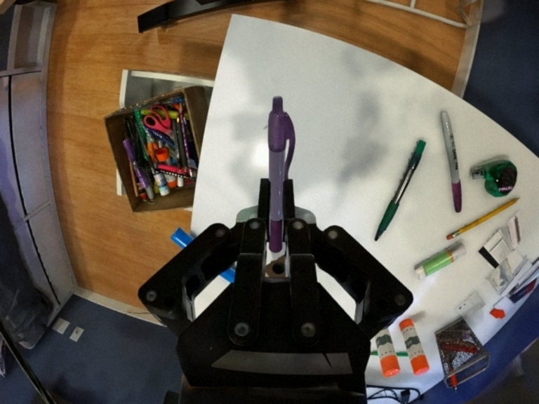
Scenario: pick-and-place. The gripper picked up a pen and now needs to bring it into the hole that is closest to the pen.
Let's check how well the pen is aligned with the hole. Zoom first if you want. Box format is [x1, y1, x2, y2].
[230, 220, 330, 320]
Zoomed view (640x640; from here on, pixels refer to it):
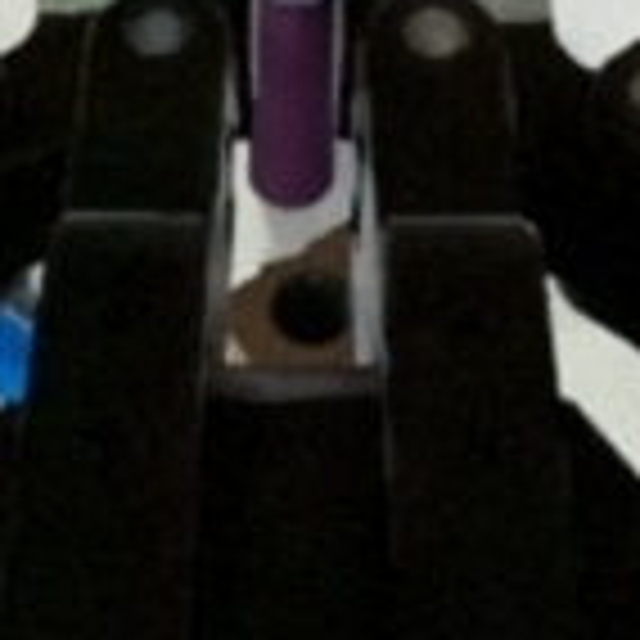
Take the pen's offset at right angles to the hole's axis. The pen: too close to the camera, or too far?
Too close
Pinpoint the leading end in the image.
(289, 244)
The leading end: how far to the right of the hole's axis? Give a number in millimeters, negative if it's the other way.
-1
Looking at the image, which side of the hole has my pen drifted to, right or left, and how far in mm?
Left, 1 mm
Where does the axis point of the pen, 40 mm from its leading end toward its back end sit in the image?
(293, 51)
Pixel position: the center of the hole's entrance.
(311, 308)
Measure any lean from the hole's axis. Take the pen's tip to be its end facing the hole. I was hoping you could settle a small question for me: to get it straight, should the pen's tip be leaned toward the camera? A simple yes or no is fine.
No
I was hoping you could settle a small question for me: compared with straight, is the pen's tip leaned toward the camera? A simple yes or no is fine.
Yes
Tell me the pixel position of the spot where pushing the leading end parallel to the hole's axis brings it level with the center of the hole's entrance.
(308, 324)
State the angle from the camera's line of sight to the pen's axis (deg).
36 degrees
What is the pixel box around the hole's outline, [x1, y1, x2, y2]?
[272, 272, 351, 344]
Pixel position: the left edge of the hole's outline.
(273, 317)
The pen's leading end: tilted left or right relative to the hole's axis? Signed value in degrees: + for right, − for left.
-8
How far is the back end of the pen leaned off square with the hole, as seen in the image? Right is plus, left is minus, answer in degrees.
8°
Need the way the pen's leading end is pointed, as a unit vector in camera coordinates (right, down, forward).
[0.01, 0.75, 0.67]
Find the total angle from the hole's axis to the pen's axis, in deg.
11 degrees
